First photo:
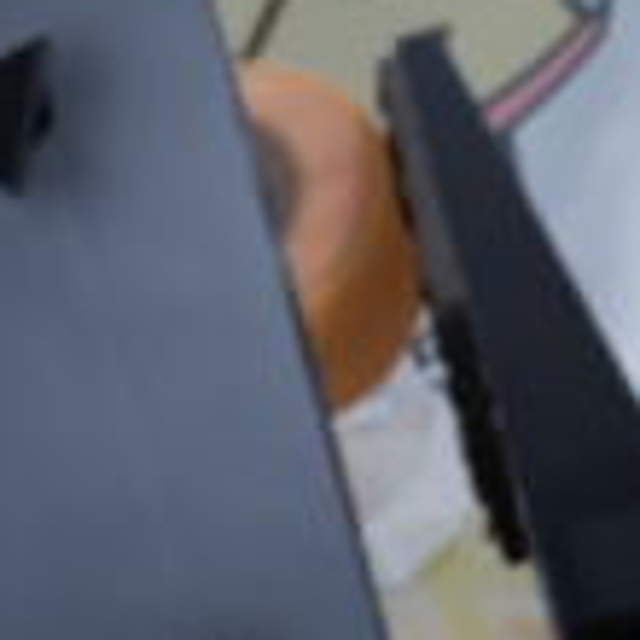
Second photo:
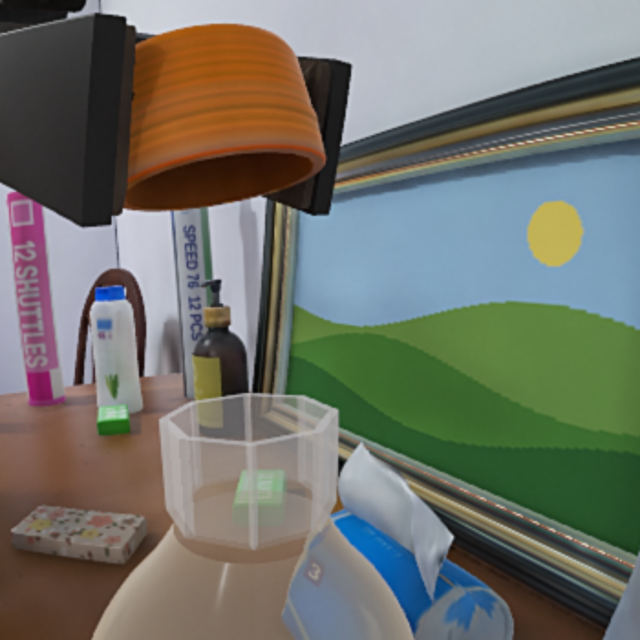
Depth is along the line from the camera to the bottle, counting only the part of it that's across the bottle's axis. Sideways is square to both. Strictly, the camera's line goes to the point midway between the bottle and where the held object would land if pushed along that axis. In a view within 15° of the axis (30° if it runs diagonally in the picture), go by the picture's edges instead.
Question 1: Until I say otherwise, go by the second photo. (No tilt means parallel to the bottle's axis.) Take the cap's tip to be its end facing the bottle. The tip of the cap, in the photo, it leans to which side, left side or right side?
right
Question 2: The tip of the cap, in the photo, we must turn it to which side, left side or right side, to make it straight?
left
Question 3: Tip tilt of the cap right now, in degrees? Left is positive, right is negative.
-6°
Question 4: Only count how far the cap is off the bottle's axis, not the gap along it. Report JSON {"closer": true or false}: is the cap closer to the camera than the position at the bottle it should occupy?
{"closer": false}
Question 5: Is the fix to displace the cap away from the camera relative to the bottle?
No
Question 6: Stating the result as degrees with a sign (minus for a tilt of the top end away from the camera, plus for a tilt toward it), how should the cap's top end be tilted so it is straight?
+5°
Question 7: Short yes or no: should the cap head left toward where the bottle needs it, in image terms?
No
